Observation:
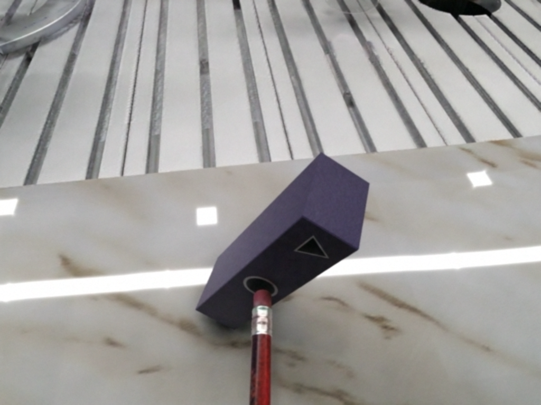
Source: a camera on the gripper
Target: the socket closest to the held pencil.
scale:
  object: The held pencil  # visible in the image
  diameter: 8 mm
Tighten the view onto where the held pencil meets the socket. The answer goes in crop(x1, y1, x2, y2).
crop(180, 240, 310, 370)
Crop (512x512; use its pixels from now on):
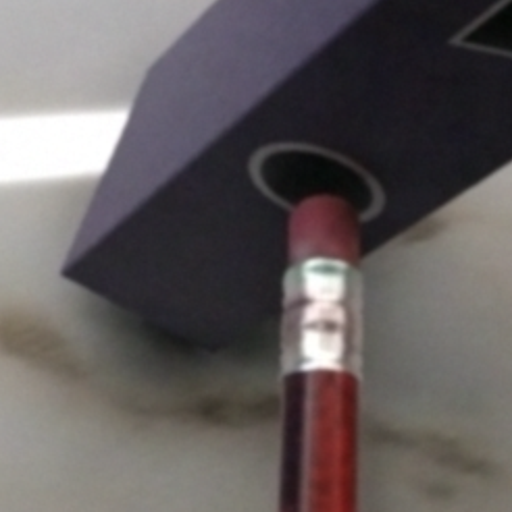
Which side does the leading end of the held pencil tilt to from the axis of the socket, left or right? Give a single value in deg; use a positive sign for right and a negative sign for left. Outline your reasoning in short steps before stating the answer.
Leading end at [325, 209]
20 mm back along its center line: [320, 391]
If it were straight, that would be at [268, 385]
The difference has a component of 51.8 px right
At about 10.37 px/mm, that's 51.8 / 10.37 = 5.0 mm
Its back end leans asin(5.0 / 20) = 14° that way, so its leading end points left
So: -14
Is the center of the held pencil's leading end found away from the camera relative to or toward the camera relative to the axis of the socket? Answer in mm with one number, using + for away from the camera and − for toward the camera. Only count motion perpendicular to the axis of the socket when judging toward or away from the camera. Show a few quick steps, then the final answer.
Leading end at [325, 209], socket at [316, 184]
Gap along the axis ≈ 3.8 mm
Pushed straight in, it lands at [335, 179]
Its miss has a component of 10.9 px toward the camera
Scale that way ≈ 4.7 px/mm
Offset = 10.9 / 4.7 = 2.3 mm
So: -2.3
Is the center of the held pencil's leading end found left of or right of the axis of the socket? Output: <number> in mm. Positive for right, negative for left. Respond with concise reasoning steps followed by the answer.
Leading end at [325, 209], socket at [316, 184]
Gap along the axis ≈ 3.8 mm
Pushed straight in, it lands at [335, 179]
Its miss has a component of 16.4 px right
Scale that way ≈ 9.39 px/mm
Offset = 16.4 / 9.39 = 1.7 mm
So: 1.7
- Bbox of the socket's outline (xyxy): [259, 149, 373, 217]
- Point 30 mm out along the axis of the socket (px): [228, 448]
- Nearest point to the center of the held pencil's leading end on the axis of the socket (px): [306, 214]
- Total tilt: 15°
